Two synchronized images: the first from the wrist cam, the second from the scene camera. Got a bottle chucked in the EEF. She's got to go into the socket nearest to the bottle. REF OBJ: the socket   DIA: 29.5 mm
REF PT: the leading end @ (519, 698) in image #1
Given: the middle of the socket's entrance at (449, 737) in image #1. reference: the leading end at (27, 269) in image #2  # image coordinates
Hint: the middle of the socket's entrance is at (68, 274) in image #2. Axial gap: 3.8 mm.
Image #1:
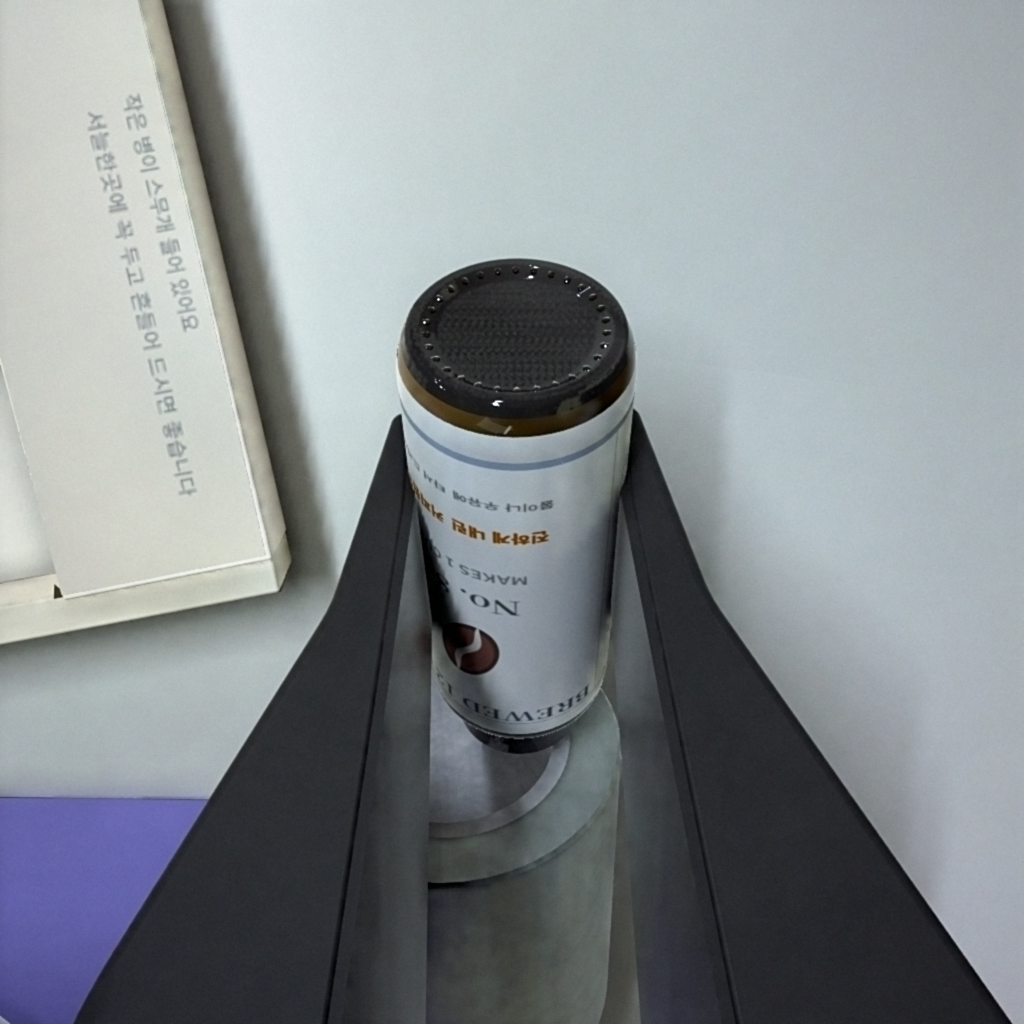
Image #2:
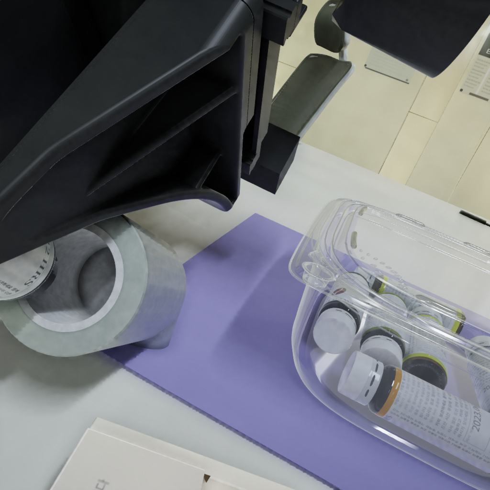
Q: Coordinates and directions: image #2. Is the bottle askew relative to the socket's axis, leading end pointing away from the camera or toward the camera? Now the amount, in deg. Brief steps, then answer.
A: Leading end at (27, 269)
10 mm back along its center line: (12, 259)
If it were straight, that would be at (7, 266)
The difference has a component of 2.2 px toward the camera
At about 3.45 px/mm, that's 2.2 / 3.45 = 0.6 mm
Its tail end leans asin(0.6 / 10) = 3° that way, so its leading end points away from the camera
Final answer: Away, 3 degrees
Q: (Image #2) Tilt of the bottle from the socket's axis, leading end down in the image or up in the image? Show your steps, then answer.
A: Leading end at (27, 269)
10 mm back along its center line: (12, 259)
If it were straight, that would be at (7, 266)
The difference has a component of 7.9 px up in the image
At about 3.66 px/mm, that's 7.9 / 3.66 = 2.2 mm
Its tail end leans asin(2.2 / 10) = 13° that way, so its leading end points down in the image
Final answer: Down
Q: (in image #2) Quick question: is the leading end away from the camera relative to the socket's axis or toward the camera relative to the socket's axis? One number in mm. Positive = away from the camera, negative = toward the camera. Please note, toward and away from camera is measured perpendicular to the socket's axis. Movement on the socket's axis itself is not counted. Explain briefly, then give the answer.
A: Image #2: leading end at (27, 269), socket at (68, 274)
Image #1: leading end at (519, 698), socket at (449, 737)
Let g be the gap along the axis, d the offset away from image #2's camera, and s the offset downward in image #2
s ≈ 0.5 mm
In image #2 it looks 11.3 mm out along the axis: 0.44 g + 0.9 d = 11.3
In image #1 it looks 4.6 mm out along the axis: 0.66 g + 0.16 d + 0.73 s = 4.6
Solving: g = 3.8 mm, d = 10.7 mm
Final answer: 10.7
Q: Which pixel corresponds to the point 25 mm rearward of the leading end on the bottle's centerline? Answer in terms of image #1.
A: (518, 597)
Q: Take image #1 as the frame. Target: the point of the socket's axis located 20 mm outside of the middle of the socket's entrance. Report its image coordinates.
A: (442, 636)
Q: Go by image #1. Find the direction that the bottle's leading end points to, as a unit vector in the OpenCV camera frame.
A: [0.01, 0.64, 0.77]
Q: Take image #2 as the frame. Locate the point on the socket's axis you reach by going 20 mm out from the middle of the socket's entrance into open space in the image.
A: (32, 268)
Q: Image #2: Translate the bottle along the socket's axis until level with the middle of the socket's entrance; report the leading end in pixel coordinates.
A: (34, 270)
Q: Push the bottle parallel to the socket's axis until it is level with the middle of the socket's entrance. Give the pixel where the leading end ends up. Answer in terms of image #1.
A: (519, 716)
